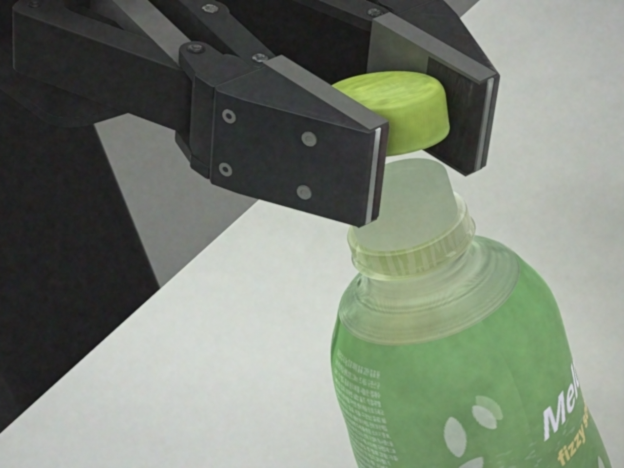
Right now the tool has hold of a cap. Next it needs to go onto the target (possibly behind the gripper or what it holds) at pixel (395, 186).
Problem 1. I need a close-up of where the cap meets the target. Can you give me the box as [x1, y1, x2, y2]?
[230, 20, 480, 270]
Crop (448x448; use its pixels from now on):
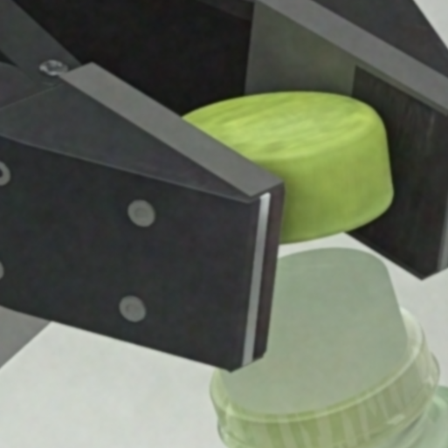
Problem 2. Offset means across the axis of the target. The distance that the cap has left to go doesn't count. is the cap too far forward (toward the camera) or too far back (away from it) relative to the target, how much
too far back, 0.9 mm
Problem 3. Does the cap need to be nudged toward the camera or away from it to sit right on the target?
Toward it
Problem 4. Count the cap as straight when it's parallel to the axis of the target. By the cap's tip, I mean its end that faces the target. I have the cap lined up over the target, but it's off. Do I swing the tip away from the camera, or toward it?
Away from the camera.
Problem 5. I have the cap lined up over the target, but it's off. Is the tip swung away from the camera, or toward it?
Toward the camera.
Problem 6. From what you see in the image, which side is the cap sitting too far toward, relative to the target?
The right
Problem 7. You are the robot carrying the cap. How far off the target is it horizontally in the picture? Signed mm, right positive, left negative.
+1.4 mm
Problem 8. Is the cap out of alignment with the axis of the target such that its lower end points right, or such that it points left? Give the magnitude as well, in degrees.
left, 11°
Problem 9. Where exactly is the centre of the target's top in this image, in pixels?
[296, 298]
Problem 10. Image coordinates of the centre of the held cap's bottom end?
[277, 206]
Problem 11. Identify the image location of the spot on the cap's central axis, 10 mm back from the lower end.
[270, 135]
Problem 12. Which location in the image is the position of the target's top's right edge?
[388, 269]
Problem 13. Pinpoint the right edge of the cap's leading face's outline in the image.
[392, 191]
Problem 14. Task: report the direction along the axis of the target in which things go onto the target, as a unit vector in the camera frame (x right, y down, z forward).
[0.29, 0.82, 0.49]
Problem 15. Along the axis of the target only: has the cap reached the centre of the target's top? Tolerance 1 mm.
no
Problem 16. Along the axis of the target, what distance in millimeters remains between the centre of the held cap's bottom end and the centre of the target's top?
13.7 mm
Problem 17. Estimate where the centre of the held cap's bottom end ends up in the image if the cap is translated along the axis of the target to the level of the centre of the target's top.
[305, 292]
